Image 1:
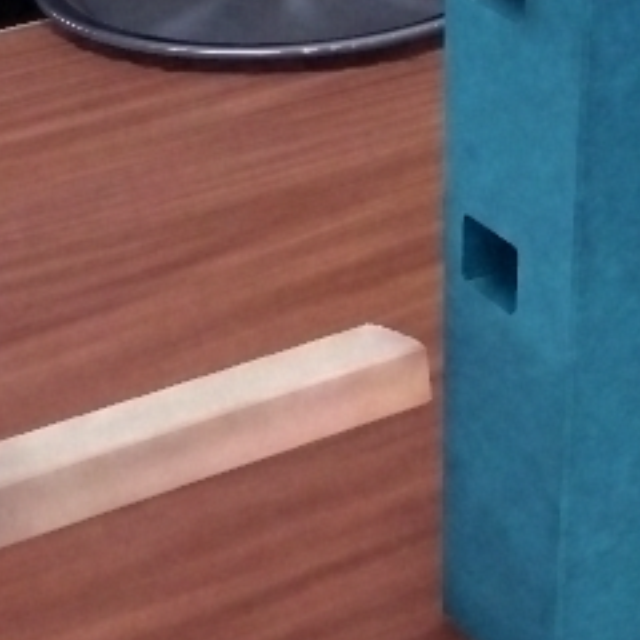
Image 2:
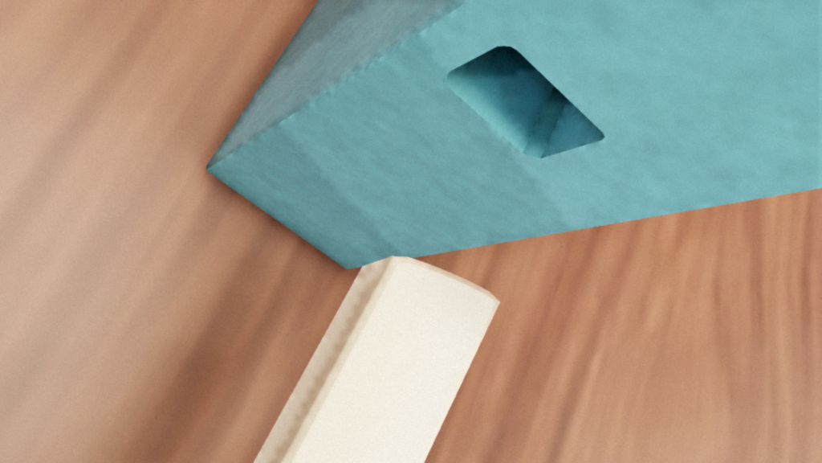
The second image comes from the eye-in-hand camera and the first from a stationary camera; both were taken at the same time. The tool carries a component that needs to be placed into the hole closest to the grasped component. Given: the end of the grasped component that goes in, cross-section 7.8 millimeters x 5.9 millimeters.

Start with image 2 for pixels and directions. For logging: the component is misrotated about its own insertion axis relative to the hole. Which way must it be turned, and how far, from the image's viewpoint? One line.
clockwise 7 degrees

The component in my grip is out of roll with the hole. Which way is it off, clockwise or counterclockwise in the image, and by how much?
Counterclockwise, by 7°.

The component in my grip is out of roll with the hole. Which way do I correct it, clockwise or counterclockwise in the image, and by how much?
Clockwise, by 7°.

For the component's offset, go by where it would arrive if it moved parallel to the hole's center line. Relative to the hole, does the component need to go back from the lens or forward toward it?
Forward toward the lens, 6.0 mm.
